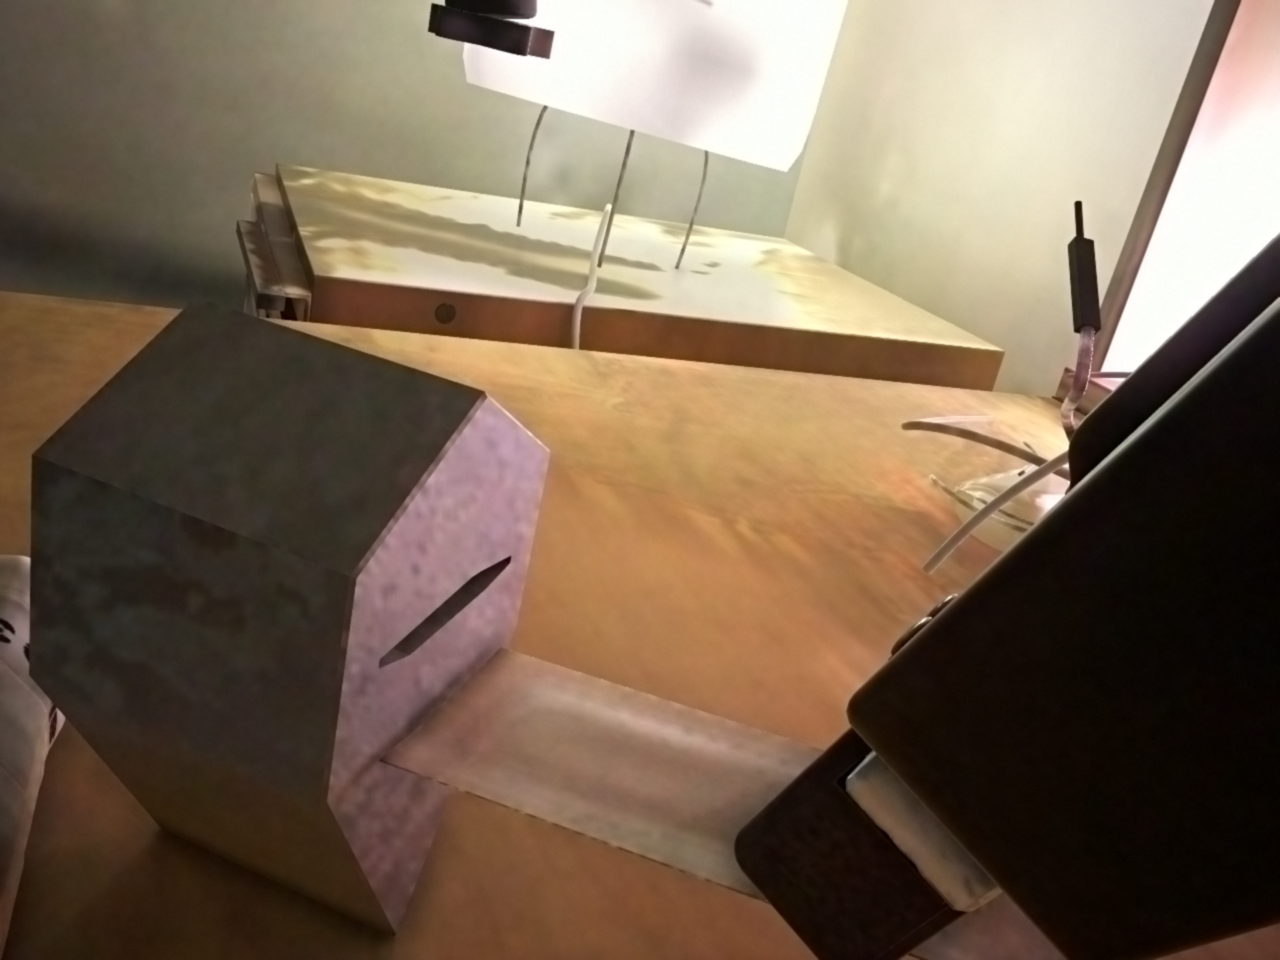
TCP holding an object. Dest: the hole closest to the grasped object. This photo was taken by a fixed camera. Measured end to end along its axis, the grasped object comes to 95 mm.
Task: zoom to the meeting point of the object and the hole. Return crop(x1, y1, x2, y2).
crop(160, 270, 850, 960)
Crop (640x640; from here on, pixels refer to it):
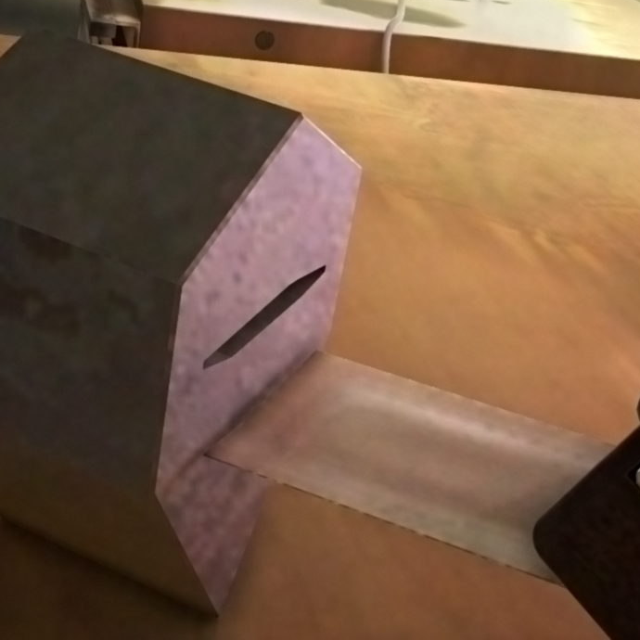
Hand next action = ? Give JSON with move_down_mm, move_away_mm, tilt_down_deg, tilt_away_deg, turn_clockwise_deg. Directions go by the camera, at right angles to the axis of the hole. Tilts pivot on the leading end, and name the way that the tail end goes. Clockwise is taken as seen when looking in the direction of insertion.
{"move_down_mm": -13.1, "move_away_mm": -9.8, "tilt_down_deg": 3, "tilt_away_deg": 4, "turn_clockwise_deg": 0}
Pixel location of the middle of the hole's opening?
[270, 312]
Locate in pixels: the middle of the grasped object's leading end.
[264, 399]
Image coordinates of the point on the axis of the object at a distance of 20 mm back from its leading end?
[374, 436]
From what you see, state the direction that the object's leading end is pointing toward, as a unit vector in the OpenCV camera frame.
[-0.92, -0.24, 0.30]
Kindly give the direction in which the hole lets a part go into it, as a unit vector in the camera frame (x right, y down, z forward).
[-0.92, -0.31, 0.24]
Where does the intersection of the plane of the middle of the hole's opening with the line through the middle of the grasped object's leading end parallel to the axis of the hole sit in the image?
[258, 396]
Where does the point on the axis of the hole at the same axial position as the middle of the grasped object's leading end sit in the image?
[277, 314]
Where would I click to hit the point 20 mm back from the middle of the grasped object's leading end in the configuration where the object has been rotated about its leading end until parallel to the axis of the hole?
[374, 443]
